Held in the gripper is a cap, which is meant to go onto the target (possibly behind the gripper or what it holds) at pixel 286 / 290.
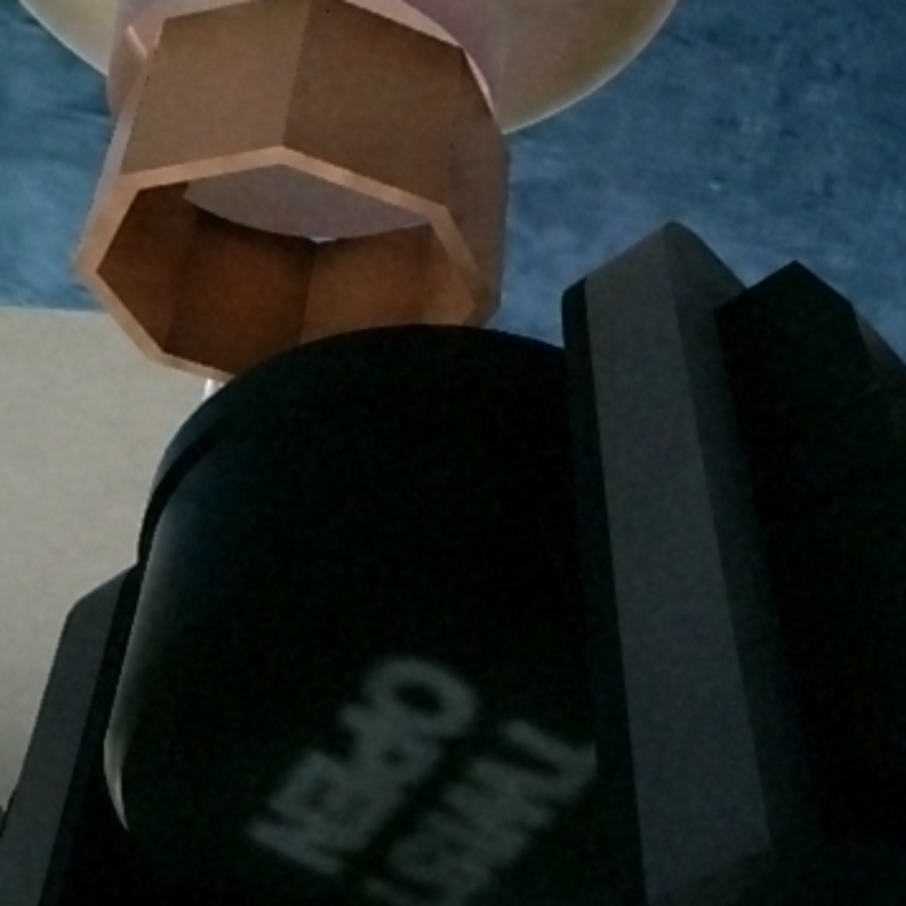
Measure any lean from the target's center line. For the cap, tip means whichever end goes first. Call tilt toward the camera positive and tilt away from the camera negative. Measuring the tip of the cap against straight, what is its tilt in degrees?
-16.4°
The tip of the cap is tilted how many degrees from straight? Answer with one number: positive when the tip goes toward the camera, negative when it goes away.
-16.4°
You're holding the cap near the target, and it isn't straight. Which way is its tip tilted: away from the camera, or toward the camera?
away
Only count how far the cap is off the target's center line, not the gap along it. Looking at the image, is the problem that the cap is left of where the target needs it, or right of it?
It's right of it.
